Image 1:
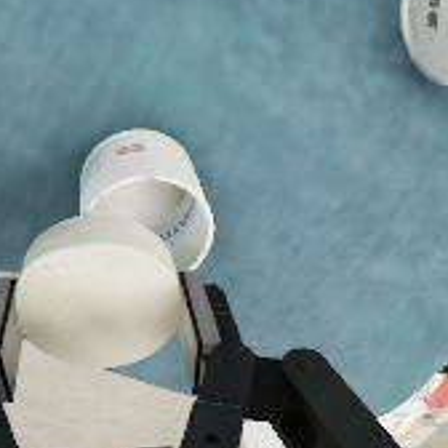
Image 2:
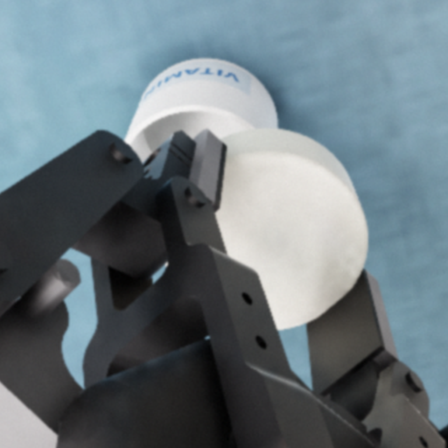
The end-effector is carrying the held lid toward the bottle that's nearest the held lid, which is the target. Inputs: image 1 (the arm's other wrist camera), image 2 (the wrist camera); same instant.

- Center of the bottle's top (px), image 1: (147, 235)
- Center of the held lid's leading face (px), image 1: (98, 278)
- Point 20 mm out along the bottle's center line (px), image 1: (152, 268)
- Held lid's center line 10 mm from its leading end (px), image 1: (98, 296)
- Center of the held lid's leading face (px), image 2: (265, 213)
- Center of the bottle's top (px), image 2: (197, 181)
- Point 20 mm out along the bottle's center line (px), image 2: (191, 215)
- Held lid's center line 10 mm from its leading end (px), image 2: (265, 230)
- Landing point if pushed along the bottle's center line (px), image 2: (264, 196)
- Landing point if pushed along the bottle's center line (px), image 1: (98, 262)

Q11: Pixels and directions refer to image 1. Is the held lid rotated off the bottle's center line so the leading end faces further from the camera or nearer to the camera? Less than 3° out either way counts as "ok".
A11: ok

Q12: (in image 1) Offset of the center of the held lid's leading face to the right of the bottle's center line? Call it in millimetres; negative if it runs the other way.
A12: -18.4

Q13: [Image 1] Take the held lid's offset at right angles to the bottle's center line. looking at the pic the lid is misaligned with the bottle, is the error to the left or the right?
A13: to the left

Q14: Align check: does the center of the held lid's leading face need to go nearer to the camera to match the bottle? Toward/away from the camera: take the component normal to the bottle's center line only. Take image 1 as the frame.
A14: Yes

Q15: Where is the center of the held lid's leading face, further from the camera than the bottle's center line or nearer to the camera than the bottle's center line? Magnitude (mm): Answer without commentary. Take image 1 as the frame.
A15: Further, 9.6 mm
